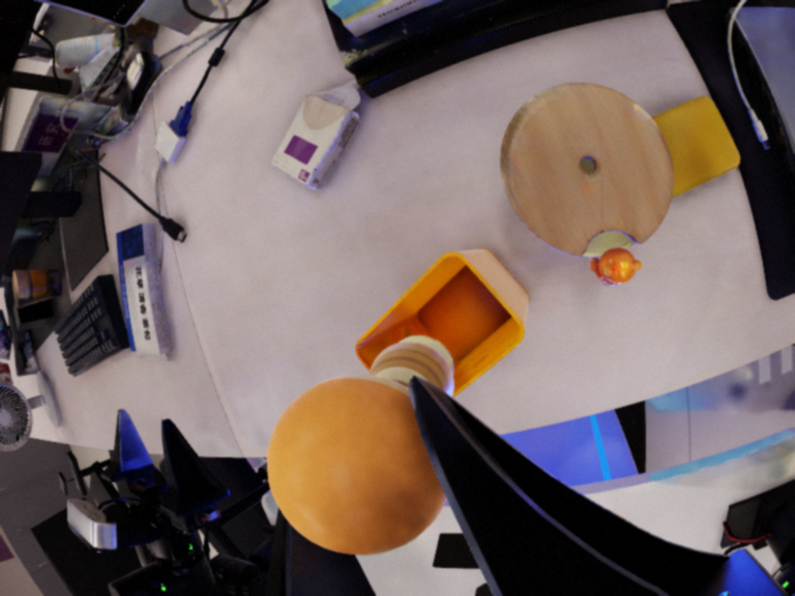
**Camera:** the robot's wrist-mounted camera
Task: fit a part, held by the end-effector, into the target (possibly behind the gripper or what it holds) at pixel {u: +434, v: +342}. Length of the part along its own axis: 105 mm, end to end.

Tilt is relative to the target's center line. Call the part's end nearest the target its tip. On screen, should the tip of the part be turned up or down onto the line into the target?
up
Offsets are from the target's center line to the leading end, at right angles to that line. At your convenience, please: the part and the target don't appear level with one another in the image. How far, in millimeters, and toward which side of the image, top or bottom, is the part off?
Toward the bottom, 2.3 mm
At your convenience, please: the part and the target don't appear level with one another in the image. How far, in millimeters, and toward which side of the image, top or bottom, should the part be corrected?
Toward the top, 2.3 mm
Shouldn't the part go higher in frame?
Yes
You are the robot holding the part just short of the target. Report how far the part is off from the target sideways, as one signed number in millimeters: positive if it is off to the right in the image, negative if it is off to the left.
+3.3 mm
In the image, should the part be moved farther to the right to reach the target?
No
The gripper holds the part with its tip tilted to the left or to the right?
The tip is tilted to the left.
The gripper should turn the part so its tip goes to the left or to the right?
So the tip goes to the right.
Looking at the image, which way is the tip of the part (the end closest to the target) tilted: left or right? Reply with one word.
left
